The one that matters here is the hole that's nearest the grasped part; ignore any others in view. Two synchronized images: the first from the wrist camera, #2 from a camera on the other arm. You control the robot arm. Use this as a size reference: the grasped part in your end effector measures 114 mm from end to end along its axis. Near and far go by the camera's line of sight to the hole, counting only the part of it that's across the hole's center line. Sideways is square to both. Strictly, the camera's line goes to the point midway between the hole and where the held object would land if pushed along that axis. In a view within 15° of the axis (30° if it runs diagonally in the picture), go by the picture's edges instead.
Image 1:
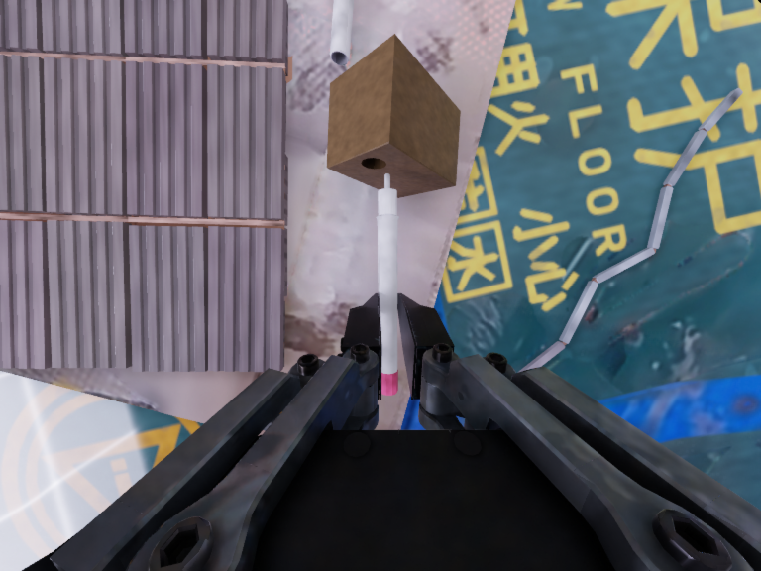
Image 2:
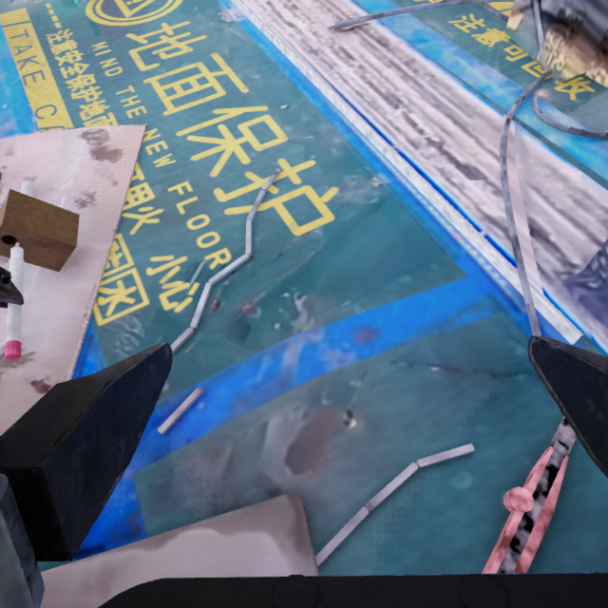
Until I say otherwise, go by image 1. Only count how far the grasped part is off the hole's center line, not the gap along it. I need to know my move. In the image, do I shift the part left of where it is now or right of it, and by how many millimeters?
Left of it, 6.9 mm
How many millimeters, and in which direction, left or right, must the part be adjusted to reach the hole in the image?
6.9 mm, left
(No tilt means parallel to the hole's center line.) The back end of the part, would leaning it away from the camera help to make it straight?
No
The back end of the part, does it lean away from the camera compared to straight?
Yes
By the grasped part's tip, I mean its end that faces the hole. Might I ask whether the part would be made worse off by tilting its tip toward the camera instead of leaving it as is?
Yes
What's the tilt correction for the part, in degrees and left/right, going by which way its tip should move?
3° right
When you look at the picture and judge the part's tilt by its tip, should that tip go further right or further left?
The tip should go further right.
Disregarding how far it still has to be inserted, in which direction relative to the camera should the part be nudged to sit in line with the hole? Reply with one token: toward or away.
toward
